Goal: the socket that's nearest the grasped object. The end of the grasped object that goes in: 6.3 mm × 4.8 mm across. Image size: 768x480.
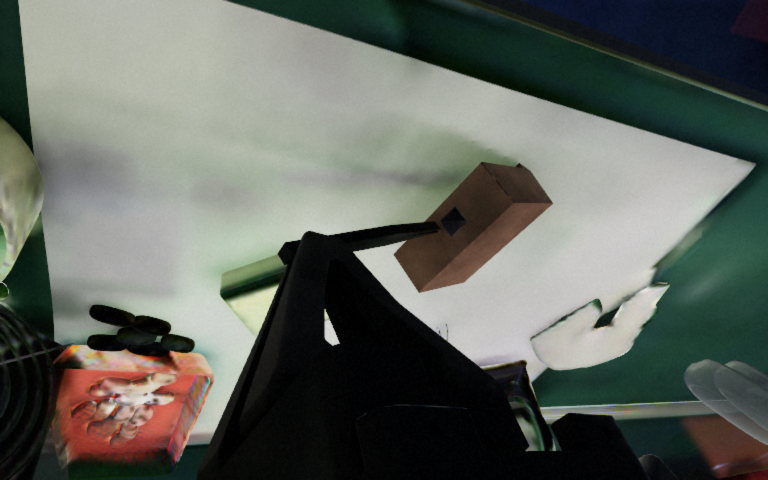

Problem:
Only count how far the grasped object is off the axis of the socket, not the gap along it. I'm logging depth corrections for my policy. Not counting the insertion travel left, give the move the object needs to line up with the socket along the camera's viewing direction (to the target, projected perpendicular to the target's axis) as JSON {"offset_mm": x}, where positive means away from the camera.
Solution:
{"offset_mm": -8}

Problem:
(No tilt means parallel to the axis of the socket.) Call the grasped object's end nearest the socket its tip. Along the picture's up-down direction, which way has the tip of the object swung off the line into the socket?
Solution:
Upward

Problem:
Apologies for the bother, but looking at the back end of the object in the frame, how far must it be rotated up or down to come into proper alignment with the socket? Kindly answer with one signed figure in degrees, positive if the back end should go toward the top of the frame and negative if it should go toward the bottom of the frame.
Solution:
+4°

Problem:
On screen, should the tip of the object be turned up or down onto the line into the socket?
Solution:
down

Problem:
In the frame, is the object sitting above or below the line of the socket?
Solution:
Below
